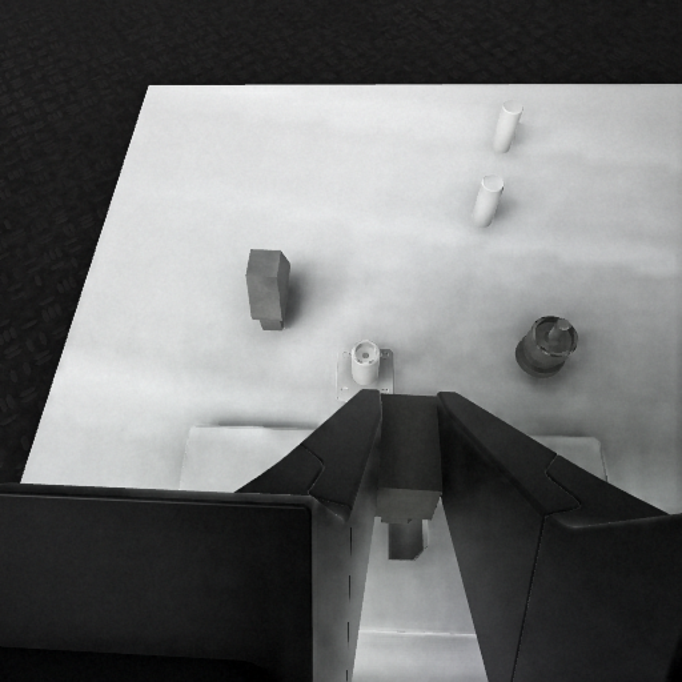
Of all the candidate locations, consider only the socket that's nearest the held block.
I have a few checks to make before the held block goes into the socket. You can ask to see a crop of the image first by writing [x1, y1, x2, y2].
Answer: [260, 360, 480, 580]
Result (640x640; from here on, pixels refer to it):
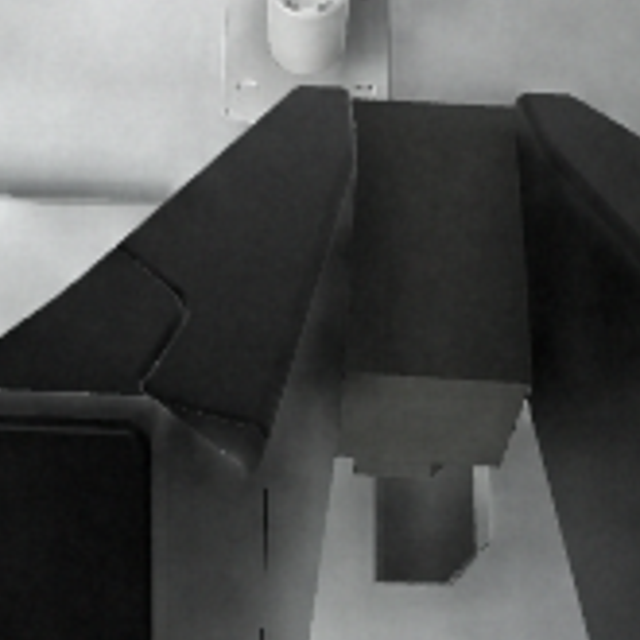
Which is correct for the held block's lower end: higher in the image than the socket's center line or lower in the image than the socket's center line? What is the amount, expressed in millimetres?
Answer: 5.5 mm higher
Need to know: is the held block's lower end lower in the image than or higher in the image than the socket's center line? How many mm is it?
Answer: 5.5 mm higher
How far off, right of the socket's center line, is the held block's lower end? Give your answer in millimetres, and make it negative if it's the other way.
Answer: -3.1
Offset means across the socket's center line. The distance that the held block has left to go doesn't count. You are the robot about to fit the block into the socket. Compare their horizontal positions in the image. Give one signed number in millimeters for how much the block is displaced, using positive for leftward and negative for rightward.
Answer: +3.1 mm
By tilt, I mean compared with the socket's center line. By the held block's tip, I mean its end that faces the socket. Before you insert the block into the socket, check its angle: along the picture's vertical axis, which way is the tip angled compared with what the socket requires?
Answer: Down
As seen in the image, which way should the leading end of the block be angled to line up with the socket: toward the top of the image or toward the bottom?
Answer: top
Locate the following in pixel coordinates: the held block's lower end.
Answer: (404, 377)
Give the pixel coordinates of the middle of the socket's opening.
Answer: (430, 471)
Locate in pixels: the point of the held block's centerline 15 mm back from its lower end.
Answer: (420, 300)
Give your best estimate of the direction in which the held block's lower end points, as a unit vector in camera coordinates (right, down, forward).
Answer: [0.01, 0.62, 0.79]
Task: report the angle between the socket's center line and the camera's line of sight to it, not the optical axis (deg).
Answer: 9
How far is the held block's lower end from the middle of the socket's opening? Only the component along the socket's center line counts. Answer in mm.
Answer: Can't tell exactly from nearly end-on: roughly 12 to 27 mm. A look from the side would settle it.
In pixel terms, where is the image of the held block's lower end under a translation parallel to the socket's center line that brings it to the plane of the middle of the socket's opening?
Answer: (393, 408)
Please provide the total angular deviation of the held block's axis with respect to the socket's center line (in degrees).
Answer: 11
